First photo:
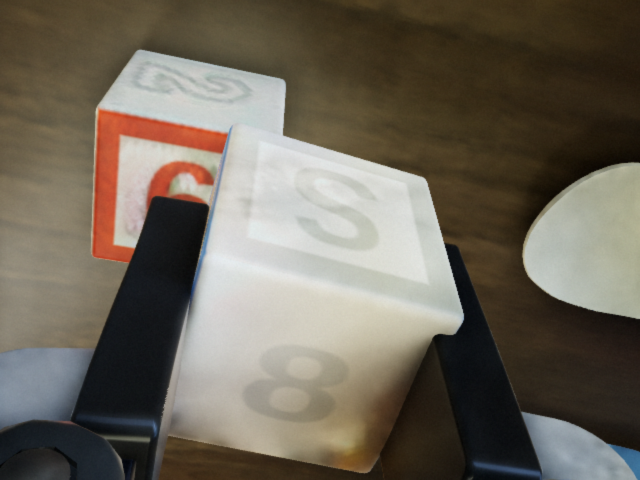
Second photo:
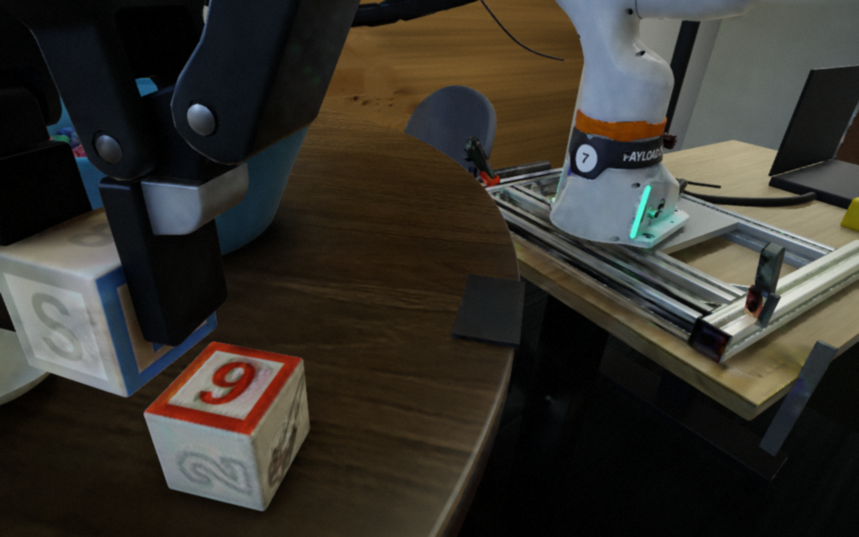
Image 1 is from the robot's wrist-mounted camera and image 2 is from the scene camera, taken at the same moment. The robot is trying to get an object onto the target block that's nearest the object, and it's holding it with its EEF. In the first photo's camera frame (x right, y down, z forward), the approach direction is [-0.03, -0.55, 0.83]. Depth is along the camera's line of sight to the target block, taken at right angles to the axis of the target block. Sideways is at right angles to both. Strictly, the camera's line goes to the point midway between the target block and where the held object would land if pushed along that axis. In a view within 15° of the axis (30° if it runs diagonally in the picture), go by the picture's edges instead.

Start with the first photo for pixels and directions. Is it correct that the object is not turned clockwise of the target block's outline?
No

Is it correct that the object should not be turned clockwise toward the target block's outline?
Yes

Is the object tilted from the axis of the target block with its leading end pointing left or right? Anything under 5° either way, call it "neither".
neither

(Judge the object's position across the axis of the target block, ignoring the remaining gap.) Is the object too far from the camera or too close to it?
Too close to the camera, by 7.0 mm.

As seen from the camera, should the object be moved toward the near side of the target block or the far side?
far

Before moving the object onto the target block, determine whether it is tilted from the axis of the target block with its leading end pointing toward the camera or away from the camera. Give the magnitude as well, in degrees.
toward, 1°

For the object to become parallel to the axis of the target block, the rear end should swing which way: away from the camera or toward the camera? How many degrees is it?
toward, 1°

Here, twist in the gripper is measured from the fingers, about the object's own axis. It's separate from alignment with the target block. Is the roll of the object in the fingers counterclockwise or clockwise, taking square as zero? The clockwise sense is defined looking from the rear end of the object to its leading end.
clockwise

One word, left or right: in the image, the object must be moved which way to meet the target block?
left

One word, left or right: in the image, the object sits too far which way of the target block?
right

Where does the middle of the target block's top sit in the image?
(181, 203)

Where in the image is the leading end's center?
(301, 230)

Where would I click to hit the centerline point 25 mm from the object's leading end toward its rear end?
(301, 348)

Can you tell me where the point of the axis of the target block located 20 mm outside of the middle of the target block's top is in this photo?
(161, 274)

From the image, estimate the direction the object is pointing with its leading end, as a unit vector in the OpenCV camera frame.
[-0.02, -0.57, 0.82]

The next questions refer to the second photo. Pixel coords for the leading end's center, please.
(130, 346)

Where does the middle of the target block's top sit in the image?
(228, 382)

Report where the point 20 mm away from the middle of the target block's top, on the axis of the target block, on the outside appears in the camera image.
(215, 321)

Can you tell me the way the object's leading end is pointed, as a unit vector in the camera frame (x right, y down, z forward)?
[-0.06, 0.88, 0.48]

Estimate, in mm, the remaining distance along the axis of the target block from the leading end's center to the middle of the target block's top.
14.3 mm

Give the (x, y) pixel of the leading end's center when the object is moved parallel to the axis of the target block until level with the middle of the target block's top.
(145, 389)

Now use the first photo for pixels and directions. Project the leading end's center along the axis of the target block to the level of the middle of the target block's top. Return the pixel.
(300, 184)

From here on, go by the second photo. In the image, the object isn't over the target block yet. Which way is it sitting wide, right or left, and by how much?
Left, 19.0 mm

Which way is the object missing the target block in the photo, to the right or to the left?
It's missing it to the left.
